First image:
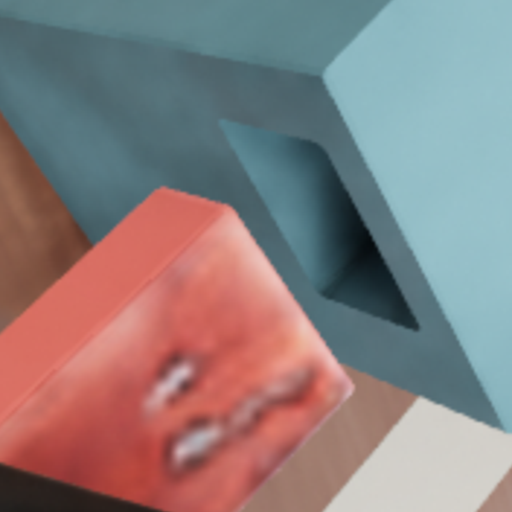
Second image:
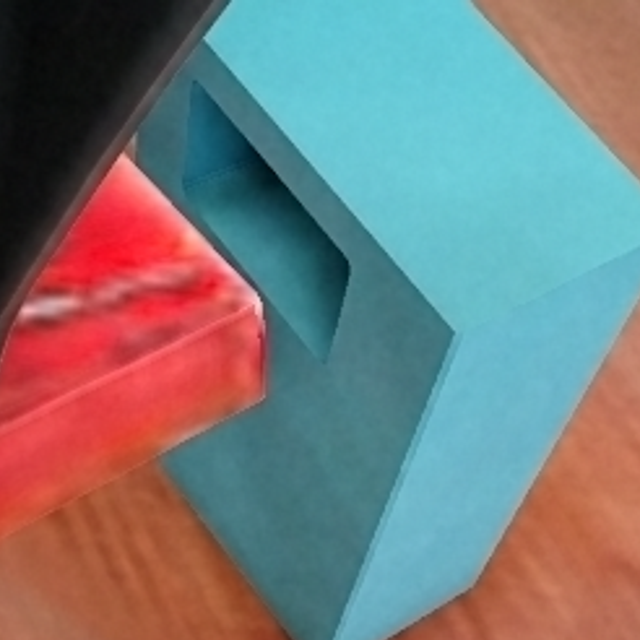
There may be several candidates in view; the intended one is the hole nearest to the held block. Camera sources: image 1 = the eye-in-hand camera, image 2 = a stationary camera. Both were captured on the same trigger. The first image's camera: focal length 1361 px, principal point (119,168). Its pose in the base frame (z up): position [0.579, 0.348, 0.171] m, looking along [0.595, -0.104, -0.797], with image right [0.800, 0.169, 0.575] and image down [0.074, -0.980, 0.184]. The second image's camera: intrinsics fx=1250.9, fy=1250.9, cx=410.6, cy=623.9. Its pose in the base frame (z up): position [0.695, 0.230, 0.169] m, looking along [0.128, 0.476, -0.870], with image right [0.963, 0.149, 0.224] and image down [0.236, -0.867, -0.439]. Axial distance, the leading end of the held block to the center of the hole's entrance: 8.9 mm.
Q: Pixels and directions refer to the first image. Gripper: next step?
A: Tilt the held block's back end 2.7° to the right and 3.1° nearer to the camera, pivoting on its leading end. Twist it 8.3° clockwise, as seen from its back end. Shift the held block 0.5 mm to the right and 1.9 mm nearer to the camera. Then guide it straight in.
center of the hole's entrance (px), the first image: (320,226)
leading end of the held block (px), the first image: (261,283)
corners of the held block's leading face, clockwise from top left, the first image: (160,180), (234,200), (364,389), (283,354)
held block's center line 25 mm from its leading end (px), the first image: (96,445)
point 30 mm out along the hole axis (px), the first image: (137,425)
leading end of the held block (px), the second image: (195,271)
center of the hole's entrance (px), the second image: (260,226)
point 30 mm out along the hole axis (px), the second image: (10,327)
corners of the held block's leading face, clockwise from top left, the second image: (117,138), (268,295), (271,401), (134,251)
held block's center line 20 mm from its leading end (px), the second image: (27,350)
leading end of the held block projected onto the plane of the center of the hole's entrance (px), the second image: (263,243)
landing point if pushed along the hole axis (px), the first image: (311,228)

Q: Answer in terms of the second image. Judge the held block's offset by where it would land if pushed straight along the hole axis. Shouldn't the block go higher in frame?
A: Yes

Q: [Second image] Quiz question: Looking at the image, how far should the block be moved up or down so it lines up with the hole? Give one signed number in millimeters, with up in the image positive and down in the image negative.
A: +1.8 mm
